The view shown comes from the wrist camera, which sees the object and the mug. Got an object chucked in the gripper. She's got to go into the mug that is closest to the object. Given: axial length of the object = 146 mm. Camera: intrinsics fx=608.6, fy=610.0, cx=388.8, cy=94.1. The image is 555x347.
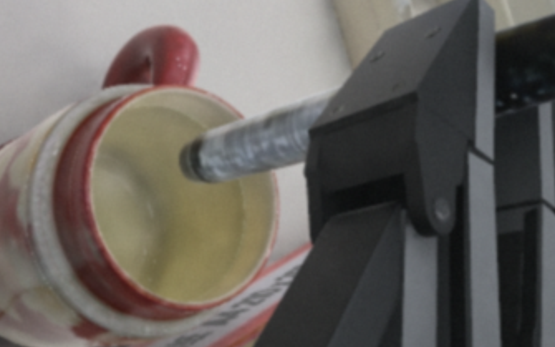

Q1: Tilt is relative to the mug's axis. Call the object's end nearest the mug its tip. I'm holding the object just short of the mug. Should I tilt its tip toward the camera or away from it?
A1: Toward the camera.
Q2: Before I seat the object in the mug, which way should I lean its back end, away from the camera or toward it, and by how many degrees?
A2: Away from the camera, by 6 degrees.
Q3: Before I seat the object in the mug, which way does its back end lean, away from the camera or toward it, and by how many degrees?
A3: Toward the camera, by 6 degrees.
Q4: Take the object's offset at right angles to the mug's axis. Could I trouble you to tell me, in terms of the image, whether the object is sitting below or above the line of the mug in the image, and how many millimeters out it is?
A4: Above, 9.3 mm
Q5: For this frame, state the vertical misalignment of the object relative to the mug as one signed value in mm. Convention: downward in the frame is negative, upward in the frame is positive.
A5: +9.3 mm
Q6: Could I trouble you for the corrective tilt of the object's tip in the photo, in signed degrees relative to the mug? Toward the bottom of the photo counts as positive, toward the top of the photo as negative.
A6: +4°
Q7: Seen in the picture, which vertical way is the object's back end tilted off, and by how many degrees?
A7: Down, 4°
